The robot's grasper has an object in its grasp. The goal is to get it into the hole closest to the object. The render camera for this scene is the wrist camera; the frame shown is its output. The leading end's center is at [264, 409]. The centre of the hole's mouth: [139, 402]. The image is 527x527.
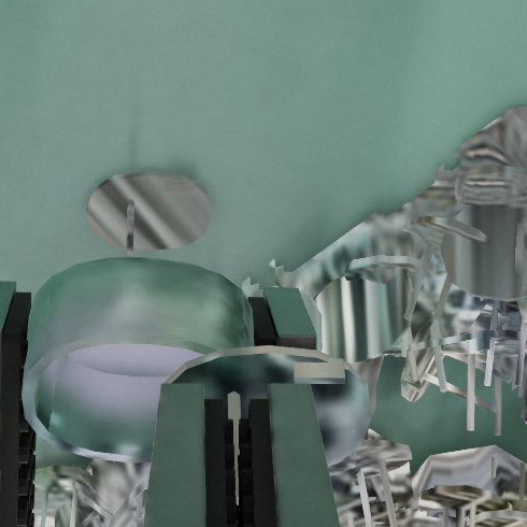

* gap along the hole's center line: 3.5 mm
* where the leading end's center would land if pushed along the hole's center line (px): [263, 384]

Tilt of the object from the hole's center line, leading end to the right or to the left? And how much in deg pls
right, 1 degree

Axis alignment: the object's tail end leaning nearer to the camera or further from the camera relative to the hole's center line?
nearer

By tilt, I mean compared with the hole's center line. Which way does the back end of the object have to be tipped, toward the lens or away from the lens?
Away from the lens

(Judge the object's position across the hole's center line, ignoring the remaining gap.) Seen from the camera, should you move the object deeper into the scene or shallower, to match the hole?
Deeper

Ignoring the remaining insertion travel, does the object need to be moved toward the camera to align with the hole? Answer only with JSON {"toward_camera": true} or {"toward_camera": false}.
{"toward_camera": false}

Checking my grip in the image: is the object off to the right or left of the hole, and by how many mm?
Right, 14.3 mm

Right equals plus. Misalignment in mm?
14.3 mm
